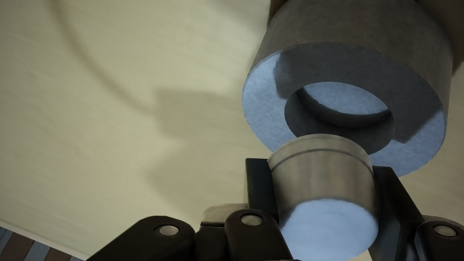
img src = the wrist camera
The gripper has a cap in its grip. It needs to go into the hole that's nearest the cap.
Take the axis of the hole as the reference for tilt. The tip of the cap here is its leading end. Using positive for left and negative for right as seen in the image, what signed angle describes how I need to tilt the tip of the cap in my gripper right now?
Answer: -16°

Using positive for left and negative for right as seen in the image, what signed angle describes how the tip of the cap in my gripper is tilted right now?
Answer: 16°

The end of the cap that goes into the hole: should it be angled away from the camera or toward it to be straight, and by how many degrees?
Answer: Toward the camera, 11°

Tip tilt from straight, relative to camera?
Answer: 11° away from the camera.

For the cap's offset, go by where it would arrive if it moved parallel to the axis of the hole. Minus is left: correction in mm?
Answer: 2.3 mm

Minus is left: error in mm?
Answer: -2.3 mm
